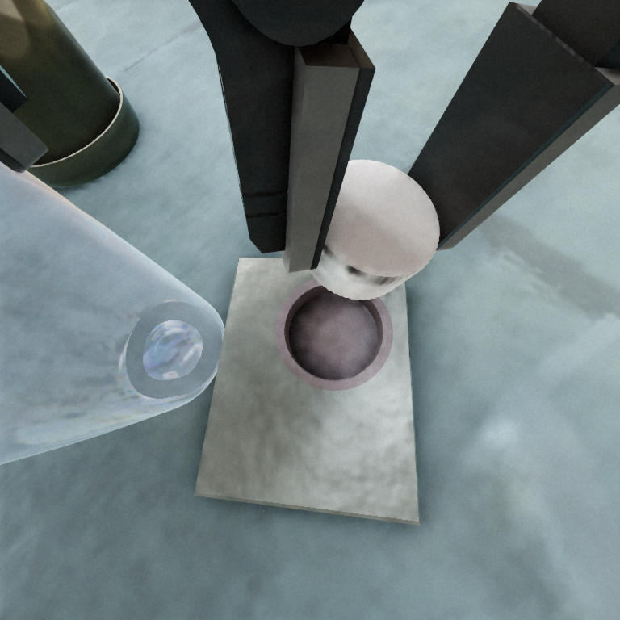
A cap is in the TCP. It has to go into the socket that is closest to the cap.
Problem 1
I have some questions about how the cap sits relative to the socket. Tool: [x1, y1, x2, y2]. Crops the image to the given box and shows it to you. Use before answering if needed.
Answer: [230, 110, 550, 430]
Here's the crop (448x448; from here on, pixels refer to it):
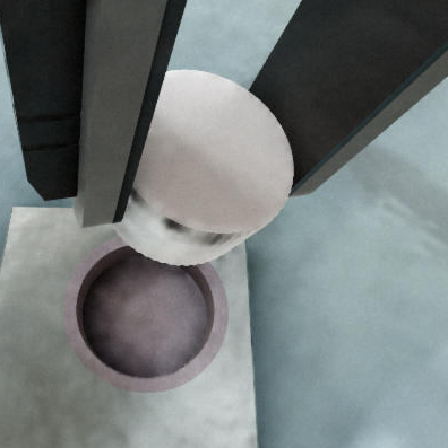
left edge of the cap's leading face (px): x=98, y=176
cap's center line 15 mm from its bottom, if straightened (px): x=182, y=144
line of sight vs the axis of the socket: 13°
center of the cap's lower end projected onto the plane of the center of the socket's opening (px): x=164, y=242
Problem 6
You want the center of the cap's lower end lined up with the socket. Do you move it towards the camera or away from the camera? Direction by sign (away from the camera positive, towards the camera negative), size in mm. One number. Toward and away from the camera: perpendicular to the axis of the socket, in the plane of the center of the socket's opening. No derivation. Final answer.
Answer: -18.9
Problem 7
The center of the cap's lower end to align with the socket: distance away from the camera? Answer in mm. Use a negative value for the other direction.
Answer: -18.9
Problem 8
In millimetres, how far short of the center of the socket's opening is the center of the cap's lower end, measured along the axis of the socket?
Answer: Can't tell exactly from nearly end-on: about 19 to 30 mm. A look from the side would settle it.
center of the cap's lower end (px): x=173, y=195
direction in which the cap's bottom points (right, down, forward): [-0.17, 0.27, 0.95]
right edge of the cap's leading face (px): x=243, y=213
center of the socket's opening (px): x=143, y=306
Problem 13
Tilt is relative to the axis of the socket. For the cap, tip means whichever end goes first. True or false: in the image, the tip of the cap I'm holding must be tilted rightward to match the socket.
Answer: True
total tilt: 15°
